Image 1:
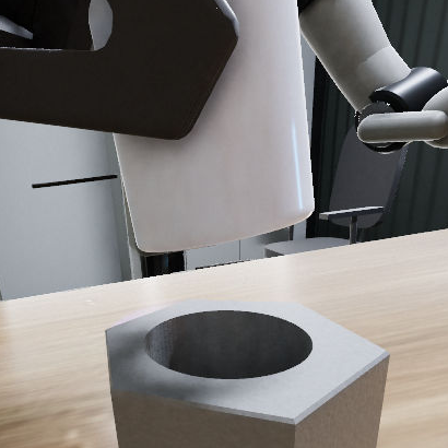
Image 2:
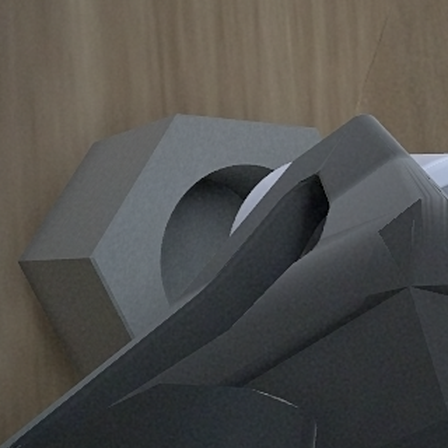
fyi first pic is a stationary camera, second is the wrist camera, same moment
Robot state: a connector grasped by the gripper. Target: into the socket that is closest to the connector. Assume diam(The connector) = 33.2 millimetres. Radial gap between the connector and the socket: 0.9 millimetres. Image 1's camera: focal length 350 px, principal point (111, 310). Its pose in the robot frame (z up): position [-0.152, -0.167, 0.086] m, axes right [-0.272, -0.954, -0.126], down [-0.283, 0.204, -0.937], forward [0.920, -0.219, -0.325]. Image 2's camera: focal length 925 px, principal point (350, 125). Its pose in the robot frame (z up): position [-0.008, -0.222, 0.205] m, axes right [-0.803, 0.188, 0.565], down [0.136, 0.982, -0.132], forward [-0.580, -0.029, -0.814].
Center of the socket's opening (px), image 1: (222, 337)
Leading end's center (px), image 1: (219, 233)
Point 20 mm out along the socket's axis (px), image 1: (219, 248)
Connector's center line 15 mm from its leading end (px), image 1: (207, 155)
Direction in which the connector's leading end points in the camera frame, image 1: [0.23, 0.94, 0.25]
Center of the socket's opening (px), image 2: (249, 259)
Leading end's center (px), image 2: (317, 257)
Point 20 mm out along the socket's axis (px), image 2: (306, 257)
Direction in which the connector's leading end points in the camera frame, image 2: [-0.50, 0.04, 0.87]
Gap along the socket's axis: 23.0 mm
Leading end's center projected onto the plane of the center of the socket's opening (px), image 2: (250, 259)
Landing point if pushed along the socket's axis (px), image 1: (222, 338)
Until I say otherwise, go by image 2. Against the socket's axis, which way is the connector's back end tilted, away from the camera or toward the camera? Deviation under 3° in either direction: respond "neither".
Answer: Toward
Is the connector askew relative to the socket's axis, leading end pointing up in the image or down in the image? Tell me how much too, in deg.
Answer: 6° up
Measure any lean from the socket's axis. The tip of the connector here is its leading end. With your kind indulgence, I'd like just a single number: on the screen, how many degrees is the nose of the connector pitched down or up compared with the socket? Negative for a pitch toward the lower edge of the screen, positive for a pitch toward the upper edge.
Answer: +6°
